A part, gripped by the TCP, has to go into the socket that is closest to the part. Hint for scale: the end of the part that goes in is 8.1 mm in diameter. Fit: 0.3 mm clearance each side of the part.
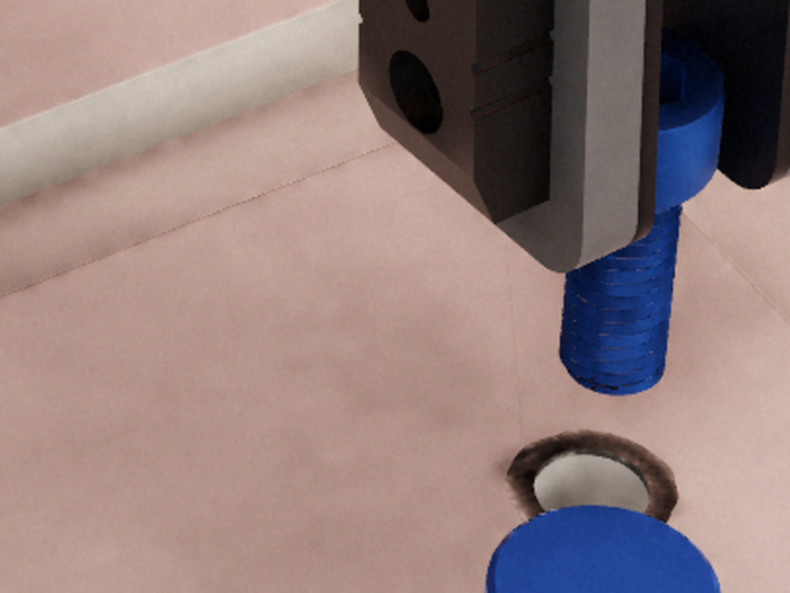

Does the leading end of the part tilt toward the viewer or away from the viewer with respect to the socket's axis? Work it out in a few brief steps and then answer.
Leading end at [611, 360]
10 mm back along its center line: [621, 260]
If it were straight, that would be at [627, 265]
The difference has a component of 3.8 px away from the viewer
At about 9.17 px/mm, that's 3.8 / 9.17 = 0.4 mm
Its top leans asin(0.4 / 10) = 2° that way, so its leading end points toward the viewer
Final answer: toward
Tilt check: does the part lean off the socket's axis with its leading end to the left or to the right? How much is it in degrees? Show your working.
Leading end at [611, 360]
10 mm back along its center line: [621, 260]
If it were straight, that would be at [627, 265]
The difference has a component of 7.0 px to the left
At about 13.39 px/mm, that's 7.0 / 13.39 = 0.5 mm
Its top leans asin(0.5 / 10) = 3° that way, so its leading end points to the right
Final answer: 3° right
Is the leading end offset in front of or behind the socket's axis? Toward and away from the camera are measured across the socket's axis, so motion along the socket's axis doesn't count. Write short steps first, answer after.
Leading end at [611, 360], socket at [592, 489]
Gap along the axis ≈ 6.8 mm
Pushed straight in, it lands at [601, 423]
Its miss has a component of 66.6 px away from the viewer
Scale that way ≈ 9.27 px/mm
Offset = 66.6 / 9.27 = 7.2 mm
Final answer: behind
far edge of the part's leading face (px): [617, 325]
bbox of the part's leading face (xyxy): [558, 324, 665, 396]
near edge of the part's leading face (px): [605, 396]
